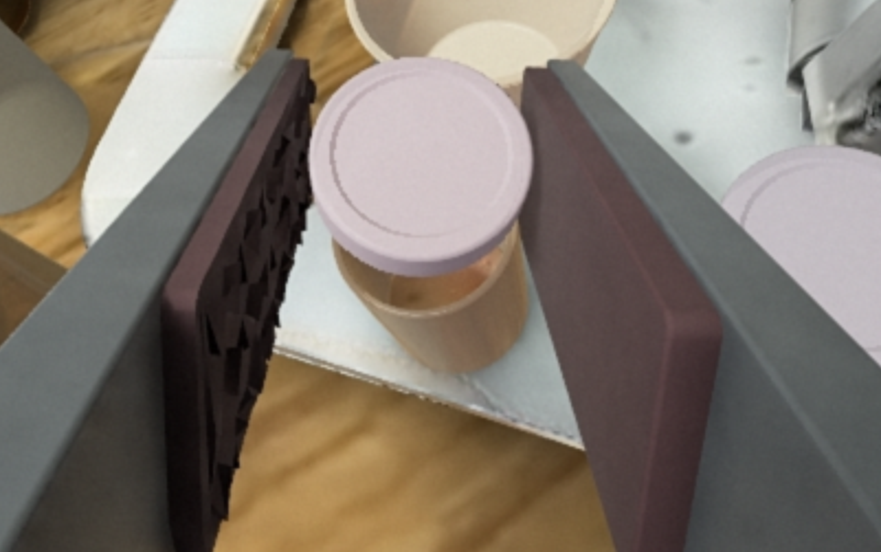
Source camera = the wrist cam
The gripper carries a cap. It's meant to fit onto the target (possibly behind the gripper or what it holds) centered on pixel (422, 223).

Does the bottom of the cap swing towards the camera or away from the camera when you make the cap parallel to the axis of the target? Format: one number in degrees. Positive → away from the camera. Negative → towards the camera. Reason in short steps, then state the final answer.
Bottom at (418,171)
10 mm back along its center line: (422,131)
If it were straight, that would be at (402,129)
The difference has a component of 8.4 px towards the camera
At about 8.86 px/mm, that's 8.4 / 8.86 = 0.9 mm
Its upper end leans asin(0.9 / 10) = 5° that way, so its bottom points away from the camera
So: -5
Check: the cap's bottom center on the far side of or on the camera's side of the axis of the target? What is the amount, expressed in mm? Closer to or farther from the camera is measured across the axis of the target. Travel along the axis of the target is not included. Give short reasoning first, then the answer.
Bottom at (418,171), target at (422,223)
Gap along the axis ≈ 5.1 mm
Pushed straight on, it lands at (425,190)
Its miss has a component of 29.3 px away from the camera
Scale that way ≈ 8.12 px/mm
Offset = 29.3 / 8.12 = 3.6 mm
So: Far side, 3.6 mm
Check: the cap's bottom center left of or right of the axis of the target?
Right
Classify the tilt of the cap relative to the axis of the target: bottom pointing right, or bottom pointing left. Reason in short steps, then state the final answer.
Bottom at (418,171)
10 mm back along its center line: (422,131)
If it were straight, that would be at (402,129)
The difference has a component of 17.4 px right
At about 10.14 px/mm, that's 17.4 / 10.14 = 1.7 mm
Its upper end leans asin(1.7 / 10) = 10° that way, so its bottom points left
So: Left
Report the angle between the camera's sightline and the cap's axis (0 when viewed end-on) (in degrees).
23 degrees
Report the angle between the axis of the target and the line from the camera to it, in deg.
23 degrees
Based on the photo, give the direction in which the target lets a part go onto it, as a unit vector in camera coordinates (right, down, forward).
[0.20, 0.50, 0.84]
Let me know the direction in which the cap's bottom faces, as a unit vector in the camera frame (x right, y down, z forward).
[0.00, 0.48, 0.88]
